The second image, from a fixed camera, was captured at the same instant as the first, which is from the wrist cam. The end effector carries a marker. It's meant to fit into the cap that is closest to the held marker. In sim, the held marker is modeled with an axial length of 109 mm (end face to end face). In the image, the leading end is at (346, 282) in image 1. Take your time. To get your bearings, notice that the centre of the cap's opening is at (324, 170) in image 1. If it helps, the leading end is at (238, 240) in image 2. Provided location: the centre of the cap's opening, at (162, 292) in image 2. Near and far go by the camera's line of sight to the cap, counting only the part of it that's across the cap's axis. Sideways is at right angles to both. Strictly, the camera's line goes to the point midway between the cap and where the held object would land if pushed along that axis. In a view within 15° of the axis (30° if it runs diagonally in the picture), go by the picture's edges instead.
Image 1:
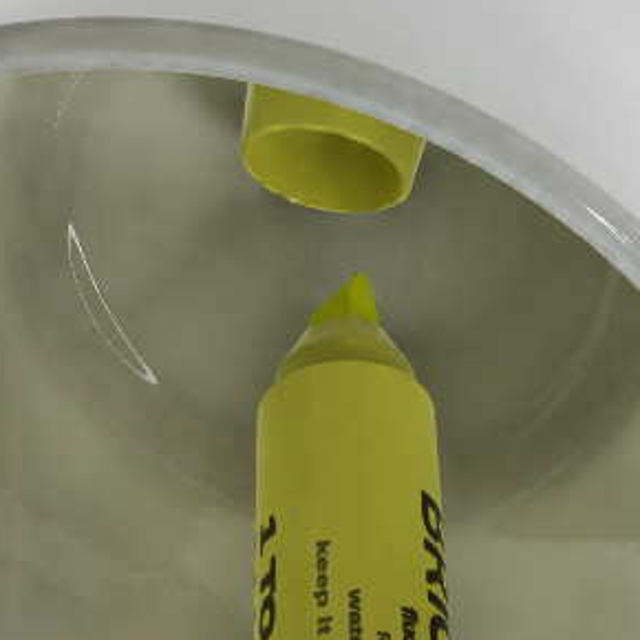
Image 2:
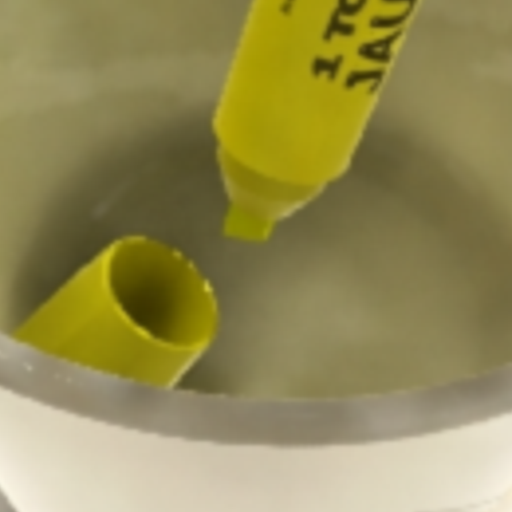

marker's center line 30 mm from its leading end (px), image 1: (354, 542)
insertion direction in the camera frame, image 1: [0.18, -0.93, 0.33]
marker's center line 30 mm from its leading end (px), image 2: (316, 35)
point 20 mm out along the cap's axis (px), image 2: (266, 190)
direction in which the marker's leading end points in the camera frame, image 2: [-0.35, 0.76, 0.55]
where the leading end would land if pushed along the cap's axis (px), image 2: (205, 273)
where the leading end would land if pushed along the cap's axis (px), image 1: (360, 217)
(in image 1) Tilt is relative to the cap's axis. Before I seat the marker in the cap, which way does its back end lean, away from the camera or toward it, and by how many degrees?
Toward the camera, by 18 degrees.
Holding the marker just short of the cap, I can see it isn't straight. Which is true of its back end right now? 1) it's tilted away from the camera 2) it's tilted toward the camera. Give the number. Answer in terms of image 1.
2
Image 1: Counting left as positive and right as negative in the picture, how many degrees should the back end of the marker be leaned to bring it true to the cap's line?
10°
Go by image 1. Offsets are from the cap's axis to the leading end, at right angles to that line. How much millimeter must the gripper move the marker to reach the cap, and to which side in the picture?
4.2 mm to the left
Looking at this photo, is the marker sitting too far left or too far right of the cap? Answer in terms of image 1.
It's sitting too far right.
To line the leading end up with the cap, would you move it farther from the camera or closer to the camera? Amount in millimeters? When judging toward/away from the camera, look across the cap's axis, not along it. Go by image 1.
closer, 7.5 mm
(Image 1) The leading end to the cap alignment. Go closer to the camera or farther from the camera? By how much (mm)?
closer, 7.5 mm
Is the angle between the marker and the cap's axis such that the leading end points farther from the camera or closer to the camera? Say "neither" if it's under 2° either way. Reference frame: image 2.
farther
